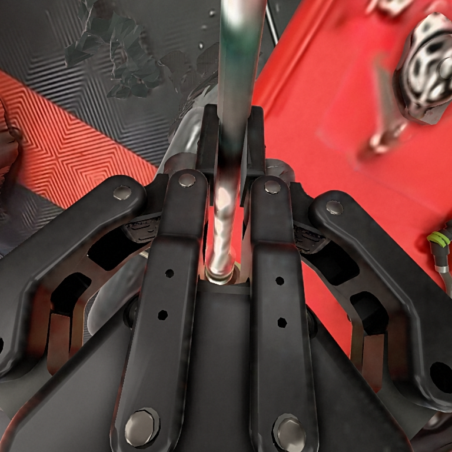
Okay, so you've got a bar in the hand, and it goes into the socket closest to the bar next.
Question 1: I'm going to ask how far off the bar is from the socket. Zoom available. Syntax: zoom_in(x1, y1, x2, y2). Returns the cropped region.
zoom_in(140, 190, 270, 320)
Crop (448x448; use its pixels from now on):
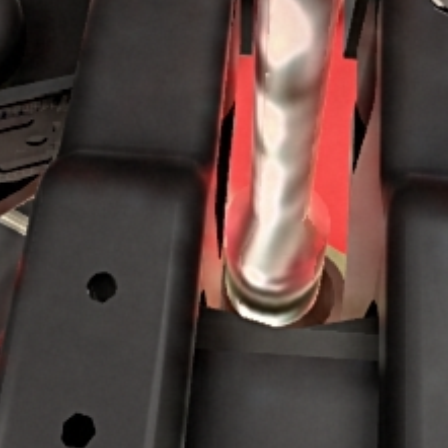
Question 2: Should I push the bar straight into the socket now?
Not yet. Swing the bar's back end 4° left and 8° to the far side, pivoting on its leading end. Then push it straight in.
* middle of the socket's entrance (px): (279, 294)
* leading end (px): (272, 282)
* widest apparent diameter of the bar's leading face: 92 px
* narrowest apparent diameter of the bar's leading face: 84 px
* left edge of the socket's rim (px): (223, 296)
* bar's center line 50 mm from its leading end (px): (283, 167)
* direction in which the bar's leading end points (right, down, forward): [-0.06, 0.61, 0.79]
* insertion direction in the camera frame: [0.00, 0.72, 0.69]
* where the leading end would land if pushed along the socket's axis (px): (273, 292)
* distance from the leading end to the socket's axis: 1.7 mm
